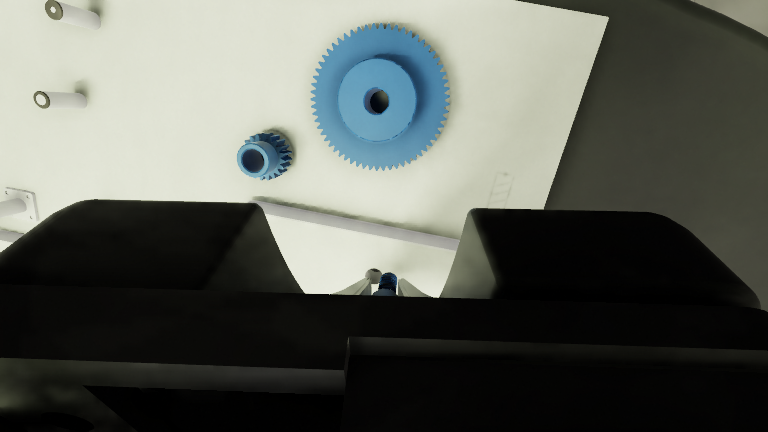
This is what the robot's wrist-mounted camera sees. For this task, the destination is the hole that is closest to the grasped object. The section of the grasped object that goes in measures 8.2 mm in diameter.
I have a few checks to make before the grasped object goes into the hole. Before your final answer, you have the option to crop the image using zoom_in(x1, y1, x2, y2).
zoom_in(320, 230, 420, 330)
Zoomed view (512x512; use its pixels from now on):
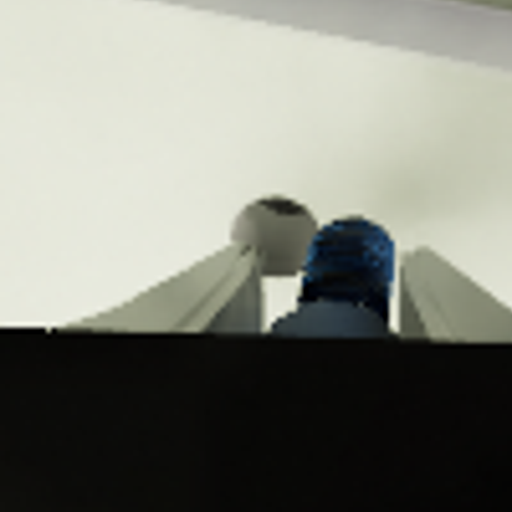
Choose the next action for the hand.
Move the grasped object 7.6 mm to the left and 4.7 mm away from the viewer. Then slide it straight in.
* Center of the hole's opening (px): (276, 238)
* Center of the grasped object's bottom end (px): (352, 252)
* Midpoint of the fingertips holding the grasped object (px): (324, 285)
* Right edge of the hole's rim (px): (320, 246)
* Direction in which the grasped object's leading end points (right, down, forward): [0.10, -0.29, 0.95]
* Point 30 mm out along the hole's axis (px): (236, 408)
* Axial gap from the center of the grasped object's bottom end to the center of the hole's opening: 8.7 mm
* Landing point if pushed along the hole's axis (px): (358, 210)
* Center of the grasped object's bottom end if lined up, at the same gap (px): (266, 281)
